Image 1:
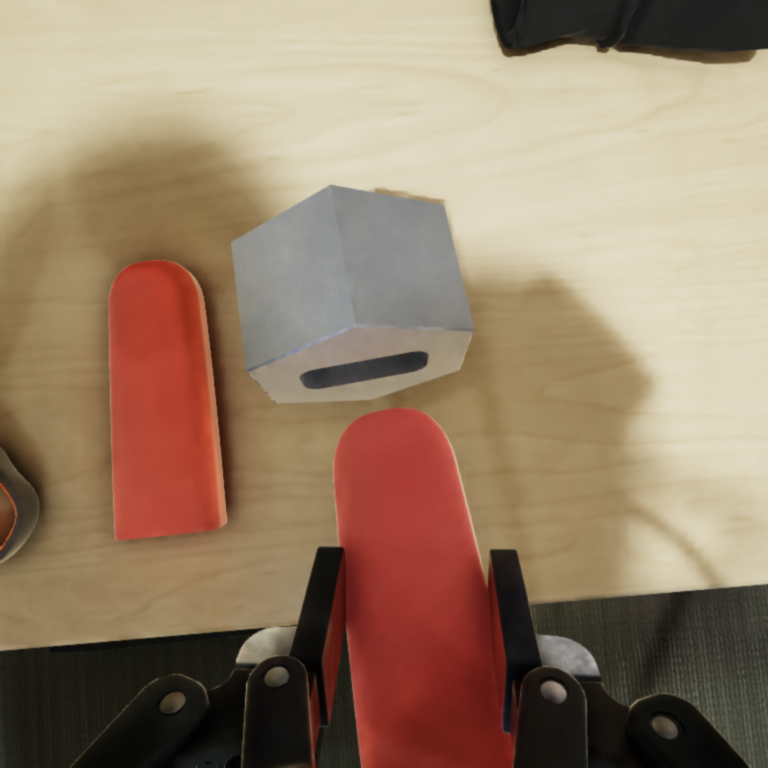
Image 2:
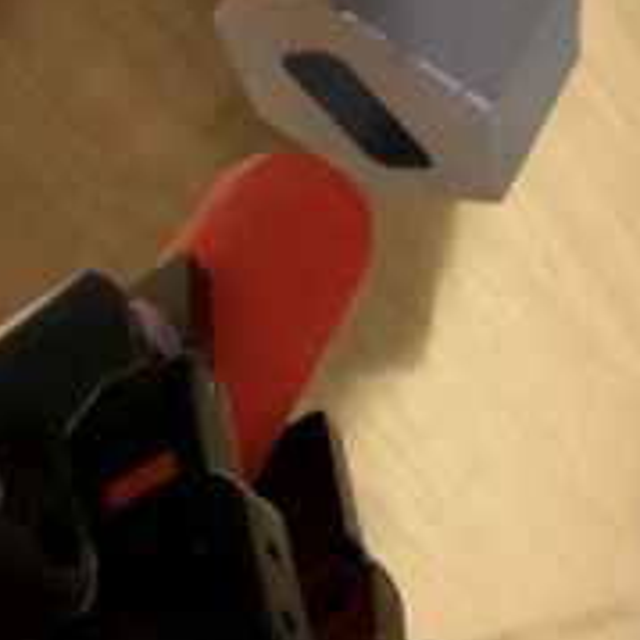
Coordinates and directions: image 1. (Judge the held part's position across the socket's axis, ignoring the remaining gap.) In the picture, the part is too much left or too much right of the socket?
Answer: Too much right
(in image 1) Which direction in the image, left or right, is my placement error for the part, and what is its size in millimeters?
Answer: Right, 4 mm
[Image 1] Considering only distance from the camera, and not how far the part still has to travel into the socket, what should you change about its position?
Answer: Move it closer to the camera
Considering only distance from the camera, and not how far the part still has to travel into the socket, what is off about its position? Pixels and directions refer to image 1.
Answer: It is too far from the camera
